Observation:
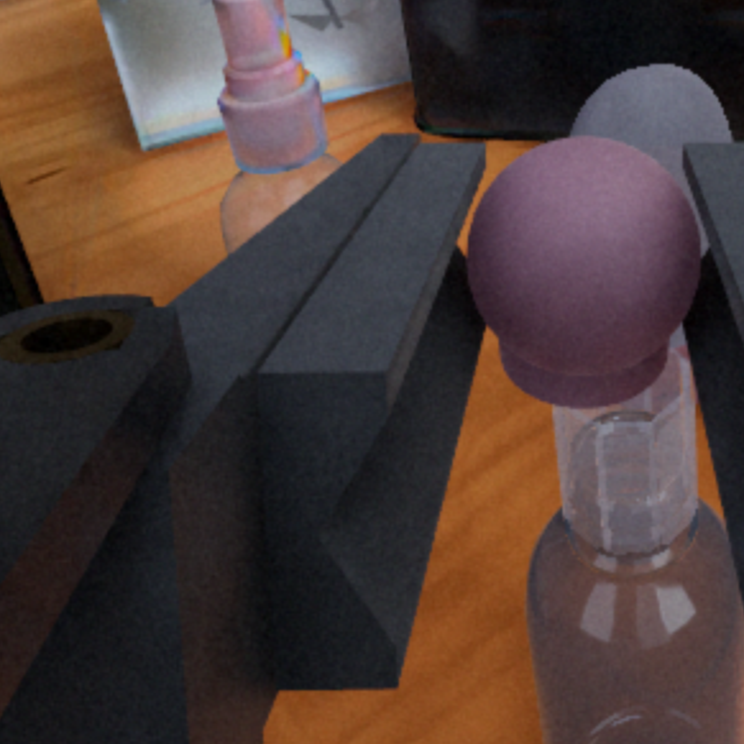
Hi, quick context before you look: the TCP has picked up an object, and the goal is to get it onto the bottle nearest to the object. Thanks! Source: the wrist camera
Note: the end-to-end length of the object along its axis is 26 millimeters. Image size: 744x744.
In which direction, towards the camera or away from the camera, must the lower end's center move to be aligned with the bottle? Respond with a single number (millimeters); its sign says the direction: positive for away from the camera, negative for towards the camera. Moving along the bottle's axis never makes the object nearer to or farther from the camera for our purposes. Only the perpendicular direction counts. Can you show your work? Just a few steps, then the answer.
Lower end at (584, 347), bottle at (622, 377)
Gap along the axis ≈ 11.3 mm
Pushed straight on, it lands at (590, 421)
Its miss has a component of 41.4 px towards the camera
Scale that way ≈ 6.05 px/mm
Offset = 41.4 / 6.05 = 6.8 mm
Answer: 6.8
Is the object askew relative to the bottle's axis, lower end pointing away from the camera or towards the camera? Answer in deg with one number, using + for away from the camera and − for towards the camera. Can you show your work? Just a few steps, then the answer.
If it were straight, the object would be seen about 49° from end-on
It's seen about 49° from end-on
Its top leans 49 - 49 = 0°
Answer: 0
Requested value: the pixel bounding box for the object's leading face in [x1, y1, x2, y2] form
[499, 294, 668, 410]
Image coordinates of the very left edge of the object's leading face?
(499, 350)
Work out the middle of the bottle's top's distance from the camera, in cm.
12.9 cm
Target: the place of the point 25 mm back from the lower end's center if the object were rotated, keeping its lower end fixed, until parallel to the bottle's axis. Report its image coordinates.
(568, 159)
